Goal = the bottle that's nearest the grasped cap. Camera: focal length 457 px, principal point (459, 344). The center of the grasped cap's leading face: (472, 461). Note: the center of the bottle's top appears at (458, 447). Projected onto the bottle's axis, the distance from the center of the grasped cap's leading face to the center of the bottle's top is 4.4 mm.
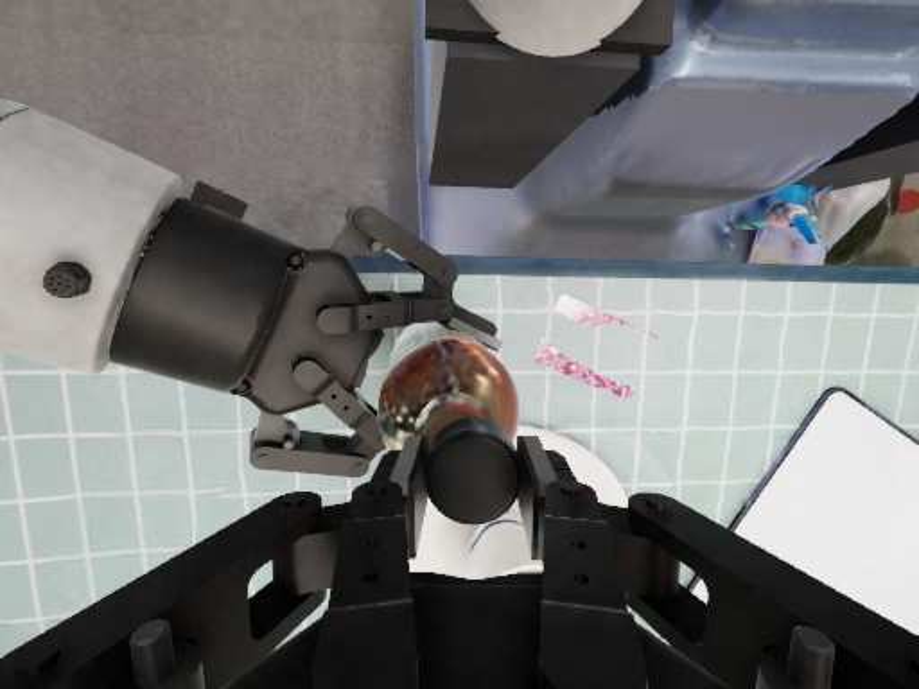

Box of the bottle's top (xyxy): [422, 412, 494, 481]
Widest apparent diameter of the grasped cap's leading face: 90 px
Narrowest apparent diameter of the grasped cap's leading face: 87 px
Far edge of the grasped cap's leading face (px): (483, 503)
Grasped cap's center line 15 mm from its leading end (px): (472, 478)
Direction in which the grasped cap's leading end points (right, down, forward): [0.01, -0.10, 1.00]
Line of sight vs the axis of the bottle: 21.3°
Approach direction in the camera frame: [-0.10, -0.14, 0.99]
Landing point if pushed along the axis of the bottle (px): (470, 456)
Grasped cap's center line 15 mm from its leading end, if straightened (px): (478, 480)
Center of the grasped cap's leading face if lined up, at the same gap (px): (459, 451)
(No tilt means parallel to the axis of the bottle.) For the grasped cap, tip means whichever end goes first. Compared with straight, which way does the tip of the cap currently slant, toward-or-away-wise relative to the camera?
Away from the camera
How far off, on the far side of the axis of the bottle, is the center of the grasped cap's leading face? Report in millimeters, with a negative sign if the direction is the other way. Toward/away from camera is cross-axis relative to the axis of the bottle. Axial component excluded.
4.5
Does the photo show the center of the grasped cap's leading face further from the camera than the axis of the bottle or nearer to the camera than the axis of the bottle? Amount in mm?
Further, 4.5 mm
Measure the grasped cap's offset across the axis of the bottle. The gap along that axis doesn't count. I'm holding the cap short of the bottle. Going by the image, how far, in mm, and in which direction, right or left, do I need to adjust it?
3.2 mm, left
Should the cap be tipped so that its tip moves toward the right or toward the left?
Its tip should move toward the left.
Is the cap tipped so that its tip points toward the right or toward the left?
Its tip points toward the right.
